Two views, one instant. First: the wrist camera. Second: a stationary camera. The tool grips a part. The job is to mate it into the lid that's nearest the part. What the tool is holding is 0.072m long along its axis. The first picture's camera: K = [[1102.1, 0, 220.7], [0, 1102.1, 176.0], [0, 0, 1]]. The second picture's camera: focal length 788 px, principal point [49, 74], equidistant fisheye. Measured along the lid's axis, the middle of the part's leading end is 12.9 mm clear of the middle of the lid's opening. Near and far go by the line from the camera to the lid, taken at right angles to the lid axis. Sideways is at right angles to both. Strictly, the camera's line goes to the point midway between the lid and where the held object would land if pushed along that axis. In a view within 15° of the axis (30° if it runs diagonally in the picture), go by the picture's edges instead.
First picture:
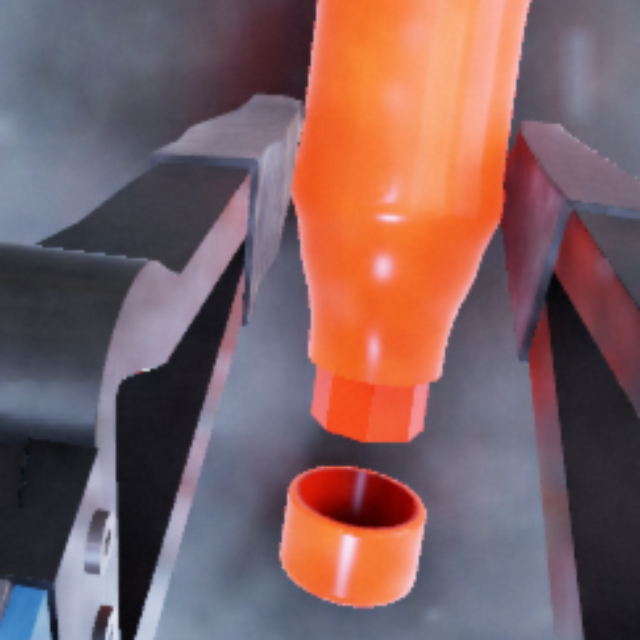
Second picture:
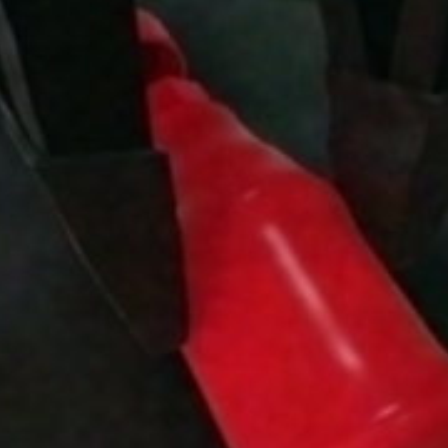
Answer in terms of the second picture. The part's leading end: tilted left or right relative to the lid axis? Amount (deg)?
0°
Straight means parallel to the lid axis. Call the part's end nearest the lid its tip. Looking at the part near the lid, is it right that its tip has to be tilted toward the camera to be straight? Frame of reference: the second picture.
No
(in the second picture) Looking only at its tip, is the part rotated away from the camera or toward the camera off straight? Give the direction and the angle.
Toward the camera, 2°
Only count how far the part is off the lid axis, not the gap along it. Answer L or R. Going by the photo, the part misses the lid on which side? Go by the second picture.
R
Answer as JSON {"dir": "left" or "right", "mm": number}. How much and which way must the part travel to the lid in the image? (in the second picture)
{"dir": "left", "mm": 1.4}
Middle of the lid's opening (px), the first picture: [357, 497]
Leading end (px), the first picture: [366, 421]
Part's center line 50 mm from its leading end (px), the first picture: [411, 75]
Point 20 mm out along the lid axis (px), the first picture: [376, 370]
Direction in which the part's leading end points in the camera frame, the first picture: [-0.10, 0.98, 0.17]
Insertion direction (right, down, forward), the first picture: [-0.12, 0.97, 0.20]
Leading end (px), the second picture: [163, 115]
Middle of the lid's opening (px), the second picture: [135, 85]
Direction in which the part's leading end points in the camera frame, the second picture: [-0.26, -0.54, 0.80]
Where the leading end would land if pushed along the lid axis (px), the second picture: [138, 75]
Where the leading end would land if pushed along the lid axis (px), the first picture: [353, 503]
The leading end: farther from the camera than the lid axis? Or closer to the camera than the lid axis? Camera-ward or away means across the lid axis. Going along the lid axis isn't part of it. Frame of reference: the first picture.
Closer
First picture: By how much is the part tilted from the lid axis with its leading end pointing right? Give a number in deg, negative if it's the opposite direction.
+1
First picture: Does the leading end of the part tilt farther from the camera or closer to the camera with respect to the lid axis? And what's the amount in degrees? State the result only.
Closer, 2°
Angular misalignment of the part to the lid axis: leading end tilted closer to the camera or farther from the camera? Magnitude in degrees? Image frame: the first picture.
Closer, 2°
